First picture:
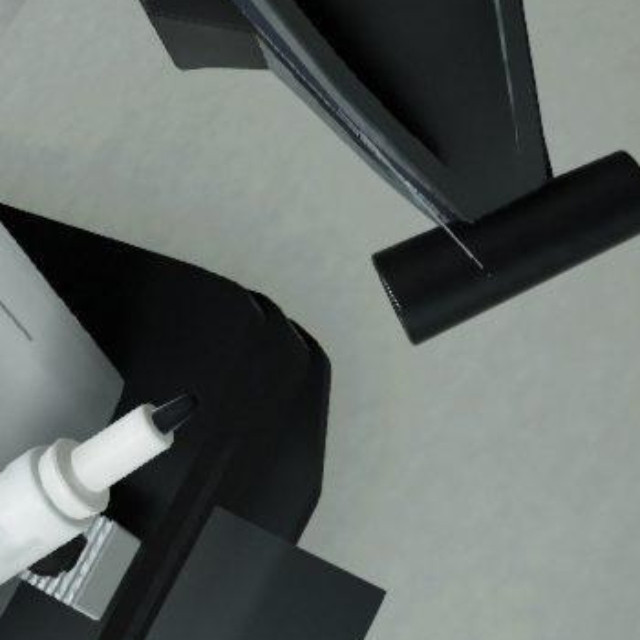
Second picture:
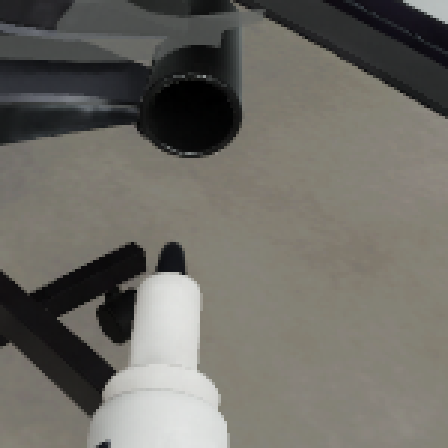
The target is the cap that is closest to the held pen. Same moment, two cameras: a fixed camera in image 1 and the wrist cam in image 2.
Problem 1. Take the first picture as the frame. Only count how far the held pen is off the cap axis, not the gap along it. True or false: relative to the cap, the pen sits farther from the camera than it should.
True

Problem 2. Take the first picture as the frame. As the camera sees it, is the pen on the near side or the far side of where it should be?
the far side

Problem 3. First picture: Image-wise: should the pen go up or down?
Up

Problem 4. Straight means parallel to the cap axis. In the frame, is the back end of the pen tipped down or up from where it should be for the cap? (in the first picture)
down

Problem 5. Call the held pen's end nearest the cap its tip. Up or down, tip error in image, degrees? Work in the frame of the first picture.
Up 8°

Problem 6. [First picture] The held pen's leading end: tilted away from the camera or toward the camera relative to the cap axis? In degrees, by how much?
13° toward
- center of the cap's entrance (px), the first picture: (391, 301)
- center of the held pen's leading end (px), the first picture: (198, 398)
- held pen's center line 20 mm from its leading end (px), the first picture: (95, 465)
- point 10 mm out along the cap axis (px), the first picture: (326, 331)
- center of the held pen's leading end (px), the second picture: (173, 243)
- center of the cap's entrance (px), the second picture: (190, 117)
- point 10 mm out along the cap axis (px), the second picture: (185, 149)
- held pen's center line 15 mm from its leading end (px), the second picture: (165, 341)
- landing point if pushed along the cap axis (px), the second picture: (190, 126)
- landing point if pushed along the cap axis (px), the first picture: (394, 306)

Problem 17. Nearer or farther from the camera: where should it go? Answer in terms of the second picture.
nearer

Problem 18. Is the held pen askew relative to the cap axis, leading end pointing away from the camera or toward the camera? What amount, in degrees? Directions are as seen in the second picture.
15° toward

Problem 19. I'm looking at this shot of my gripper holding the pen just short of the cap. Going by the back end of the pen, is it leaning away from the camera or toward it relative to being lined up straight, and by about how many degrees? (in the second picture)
Away from the camera, 15°
